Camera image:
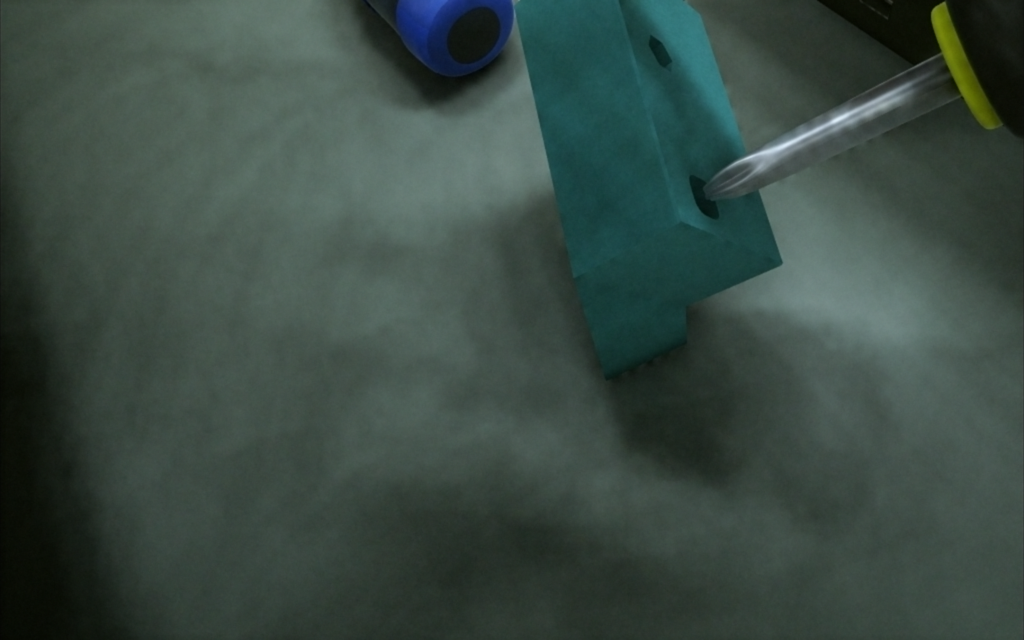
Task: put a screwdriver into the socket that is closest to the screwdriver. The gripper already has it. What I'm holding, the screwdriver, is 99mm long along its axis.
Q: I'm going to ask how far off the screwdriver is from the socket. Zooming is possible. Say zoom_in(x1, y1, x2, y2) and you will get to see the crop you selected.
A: zoom_in(610, 20, 900, 310)
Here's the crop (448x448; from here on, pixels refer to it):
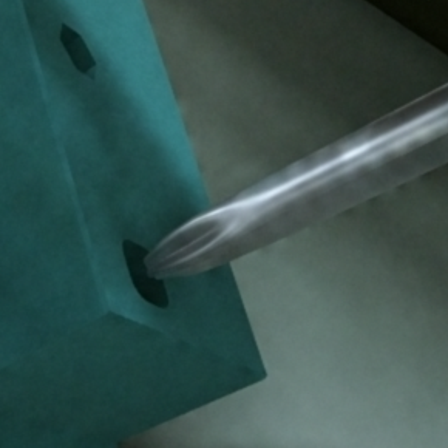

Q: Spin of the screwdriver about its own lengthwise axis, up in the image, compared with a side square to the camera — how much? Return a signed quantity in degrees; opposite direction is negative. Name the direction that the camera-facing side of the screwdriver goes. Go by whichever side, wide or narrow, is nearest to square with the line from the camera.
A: 21

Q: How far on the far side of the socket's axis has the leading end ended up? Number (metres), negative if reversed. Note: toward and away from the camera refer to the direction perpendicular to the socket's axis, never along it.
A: -0.0030

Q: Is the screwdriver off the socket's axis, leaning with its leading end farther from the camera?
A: Yes

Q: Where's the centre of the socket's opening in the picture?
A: [145, 273]

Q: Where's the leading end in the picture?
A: [150, 269]

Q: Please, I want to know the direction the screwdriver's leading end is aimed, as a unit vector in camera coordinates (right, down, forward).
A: [-0.68, 0.31, 0.67]

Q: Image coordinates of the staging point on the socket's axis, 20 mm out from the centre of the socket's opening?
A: [324, 177]

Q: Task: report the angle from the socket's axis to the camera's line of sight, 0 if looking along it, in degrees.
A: 69°

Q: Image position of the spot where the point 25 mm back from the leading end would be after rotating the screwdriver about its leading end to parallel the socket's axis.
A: [390, 139]

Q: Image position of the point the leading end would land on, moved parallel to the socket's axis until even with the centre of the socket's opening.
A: [135, 277]
